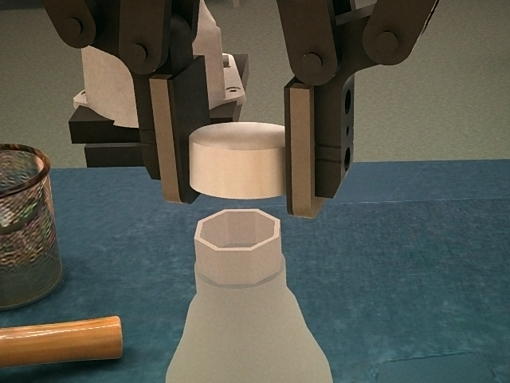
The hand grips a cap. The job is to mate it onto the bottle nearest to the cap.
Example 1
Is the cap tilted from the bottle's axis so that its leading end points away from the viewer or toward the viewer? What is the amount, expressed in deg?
Toward, 10°

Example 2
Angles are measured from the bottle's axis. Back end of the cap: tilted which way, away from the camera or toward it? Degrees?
Away from the camera, 10°

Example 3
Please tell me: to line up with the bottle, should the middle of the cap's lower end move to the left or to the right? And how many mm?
Left, 2.9 mm

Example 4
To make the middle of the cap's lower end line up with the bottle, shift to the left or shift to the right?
Left

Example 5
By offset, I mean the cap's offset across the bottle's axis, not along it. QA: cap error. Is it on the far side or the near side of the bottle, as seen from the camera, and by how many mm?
Far side, 3.2 mm

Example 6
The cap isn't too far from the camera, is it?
Yes, it is.

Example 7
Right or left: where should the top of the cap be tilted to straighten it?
left

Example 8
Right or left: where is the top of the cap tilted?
right
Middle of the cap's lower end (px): [244, 182]
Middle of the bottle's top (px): [237, 228]
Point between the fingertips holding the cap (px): [247, 176]
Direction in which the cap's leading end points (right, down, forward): [-0.01, 0.96, 0.29]
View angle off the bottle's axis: 61°
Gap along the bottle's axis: 12.6 mm
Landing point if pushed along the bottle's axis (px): [247, 222]
